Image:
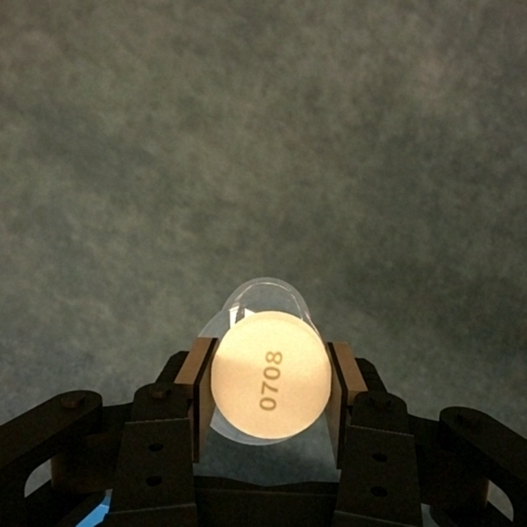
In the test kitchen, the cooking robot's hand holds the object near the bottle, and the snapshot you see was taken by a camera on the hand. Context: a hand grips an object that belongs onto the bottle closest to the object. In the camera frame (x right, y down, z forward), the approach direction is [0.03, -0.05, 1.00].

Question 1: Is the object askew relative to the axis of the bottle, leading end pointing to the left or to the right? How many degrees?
0.4 degrees left

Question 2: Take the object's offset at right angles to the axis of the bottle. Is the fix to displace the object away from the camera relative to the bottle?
Yes

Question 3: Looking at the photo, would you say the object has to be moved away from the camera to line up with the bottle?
Yes

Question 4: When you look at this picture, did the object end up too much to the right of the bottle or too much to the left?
right

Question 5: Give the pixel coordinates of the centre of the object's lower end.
(271, 364)

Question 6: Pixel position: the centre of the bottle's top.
(254, 402)

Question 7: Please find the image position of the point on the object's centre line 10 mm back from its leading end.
(271, 374)

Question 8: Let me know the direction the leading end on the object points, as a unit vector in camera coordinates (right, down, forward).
[0.03, -0.07, 1.00]

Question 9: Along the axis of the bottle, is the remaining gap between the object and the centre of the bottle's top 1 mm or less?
no

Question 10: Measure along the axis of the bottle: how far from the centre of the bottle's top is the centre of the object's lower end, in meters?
0.008 m

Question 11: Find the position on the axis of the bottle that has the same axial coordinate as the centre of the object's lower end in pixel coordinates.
(253, 410)

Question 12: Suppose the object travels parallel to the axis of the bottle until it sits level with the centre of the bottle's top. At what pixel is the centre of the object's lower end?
(271, 358)
